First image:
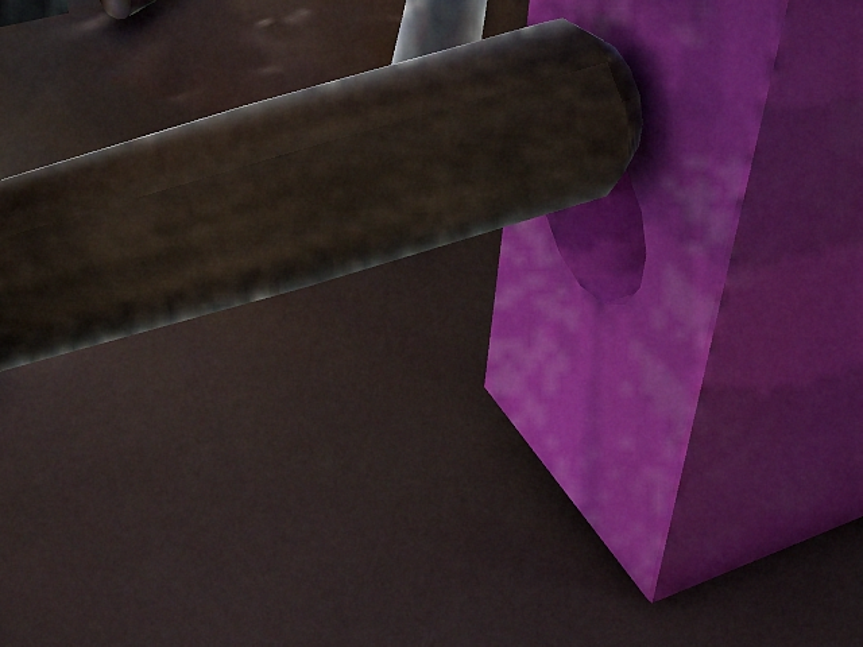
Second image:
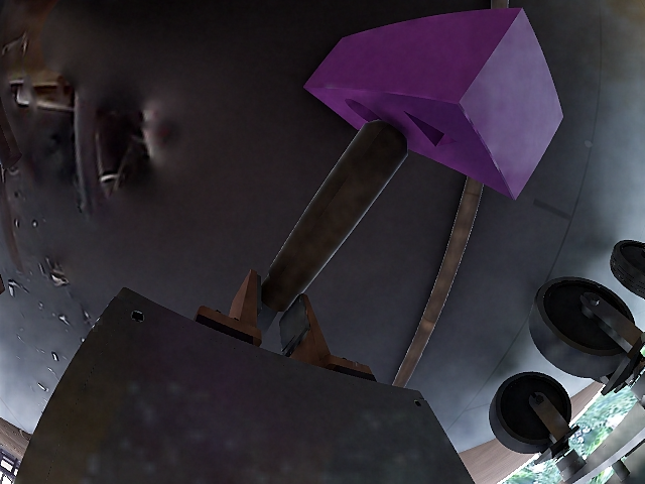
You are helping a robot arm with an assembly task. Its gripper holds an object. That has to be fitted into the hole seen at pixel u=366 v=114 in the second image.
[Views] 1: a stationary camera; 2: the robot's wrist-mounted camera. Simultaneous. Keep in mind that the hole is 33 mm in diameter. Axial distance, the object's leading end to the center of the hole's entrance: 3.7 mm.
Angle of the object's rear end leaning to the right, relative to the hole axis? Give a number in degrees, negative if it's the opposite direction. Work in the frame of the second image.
+0.7

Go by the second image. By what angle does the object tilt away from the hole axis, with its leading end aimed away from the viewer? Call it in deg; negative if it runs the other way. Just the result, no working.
0.0

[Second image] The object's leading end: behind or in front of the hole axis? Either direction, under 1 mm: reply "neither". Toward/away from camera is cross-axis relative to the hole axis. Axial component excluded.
In front

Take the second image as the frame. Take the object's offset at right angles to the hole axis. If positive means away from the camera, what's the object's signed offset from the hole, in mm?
-21.9 mm
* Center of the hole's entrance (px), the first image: [591, 213]
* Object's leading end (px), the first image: [606, 99]
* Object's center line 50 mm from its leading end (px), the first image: [322, 182]
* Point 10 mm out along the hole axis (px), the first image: [540, 229]
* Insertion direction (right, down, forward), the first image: [0.88, -0.29, 0.39]
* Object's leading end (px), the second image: [392, 130]
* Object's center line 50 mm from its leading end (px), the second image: [339, 204]
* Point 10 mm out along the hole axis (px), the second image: [357, 127]
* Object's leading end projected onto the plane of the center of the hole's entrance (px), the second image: [395, 125]
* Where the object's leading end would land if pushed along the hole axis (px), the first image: [626, 94]
